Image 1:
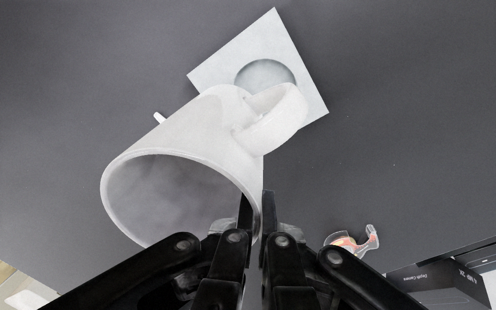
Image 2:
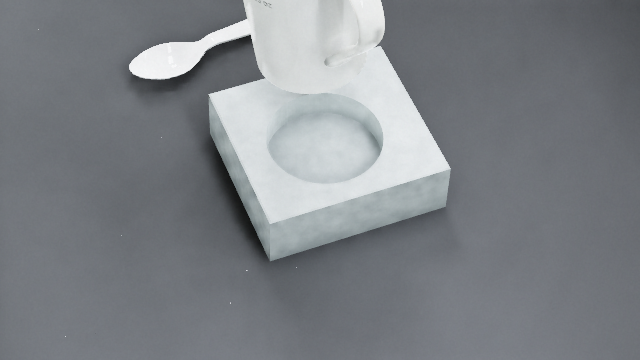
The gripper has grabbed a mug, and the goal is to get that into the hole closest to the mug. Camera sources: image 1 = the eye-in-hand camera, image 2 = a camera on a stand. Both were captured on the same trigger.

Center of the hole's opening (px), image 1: [264, 95]
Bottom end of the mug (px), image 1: [228, 118]
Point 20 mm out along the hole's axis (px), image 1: [264, 99]
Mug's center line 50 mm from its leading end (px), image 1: [216, 143]
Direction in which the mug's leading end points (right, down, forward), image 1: [0.13, -0.54, 0.83]
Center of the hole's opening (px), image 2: [324, 137]
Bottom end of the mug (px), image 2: [312, 56]
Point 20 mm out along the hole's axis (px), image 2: [325, 116]
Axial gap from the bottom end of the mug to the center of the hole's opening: 34 mm
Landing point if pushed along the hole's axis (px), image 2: [311, 92]
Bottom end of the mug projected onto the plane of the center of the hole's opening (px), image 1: [233, 108]

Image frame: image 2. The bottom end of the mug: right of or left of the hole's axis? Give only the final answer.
Left

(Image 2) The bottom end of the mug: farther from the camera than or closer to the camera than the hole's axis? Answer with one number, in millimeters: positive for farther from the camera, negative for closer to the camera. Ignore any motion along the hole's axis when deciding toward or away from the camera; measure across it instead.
37

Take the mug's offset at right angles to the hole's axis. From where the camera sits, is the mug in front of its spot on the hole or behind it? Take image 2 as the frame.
behind

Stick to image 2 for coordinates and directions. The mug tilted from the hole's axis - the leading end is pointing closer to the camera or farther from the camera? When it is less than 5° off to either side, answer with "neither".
neither

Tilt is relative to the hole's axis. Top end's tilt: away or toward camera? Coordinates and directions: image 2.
away

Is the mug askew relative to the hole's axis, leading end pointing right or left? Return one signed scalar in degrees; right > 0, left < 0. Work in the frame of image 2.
4

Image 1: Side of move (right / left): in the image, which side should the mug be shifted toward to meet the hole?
Right

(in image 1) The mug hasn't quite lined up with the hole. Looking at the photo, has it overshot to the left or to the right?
It has overshot to the left.
